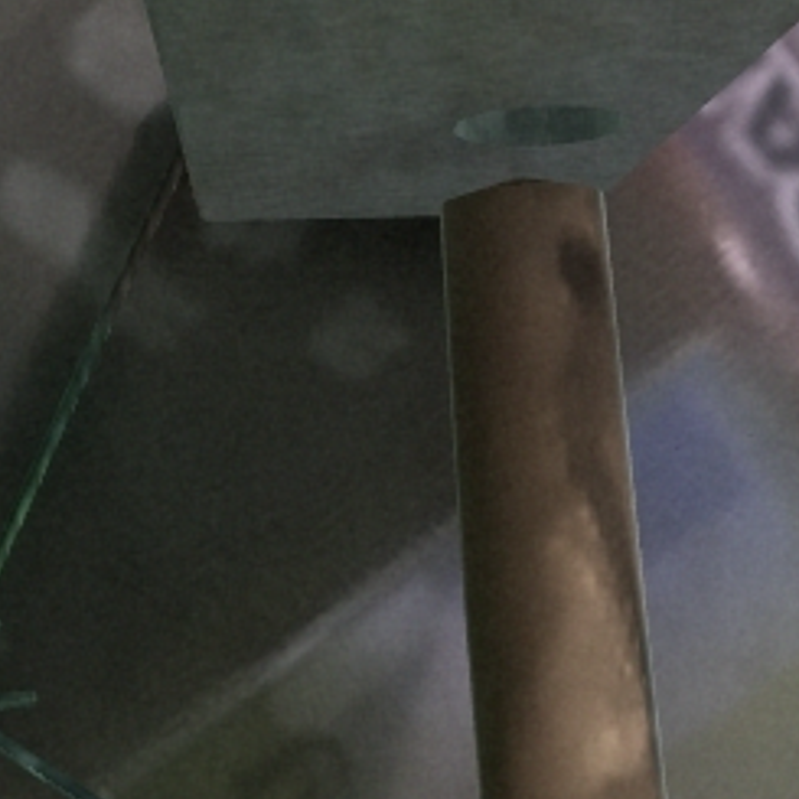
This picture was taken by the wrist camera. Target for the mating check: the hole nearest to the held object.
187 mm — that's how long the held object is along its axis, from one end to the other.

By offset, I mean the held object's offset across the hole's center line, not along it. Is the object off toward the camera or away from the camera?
toward the camera
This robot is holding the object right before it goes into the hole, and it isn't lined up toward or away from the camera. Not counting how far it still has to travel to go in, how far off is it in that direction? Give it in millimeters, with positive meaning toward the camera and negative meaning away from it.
+2.4 mm
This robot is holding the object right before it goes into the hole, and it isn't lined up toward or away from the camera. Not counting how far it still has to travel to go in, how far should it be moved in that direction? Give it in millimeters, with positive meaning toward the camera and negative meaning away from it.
-2.4 mm
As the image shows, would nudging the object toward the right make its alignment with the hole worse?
No
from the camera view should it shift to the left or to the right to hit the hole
to the right
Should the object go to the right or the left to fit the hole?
It should go to the right.
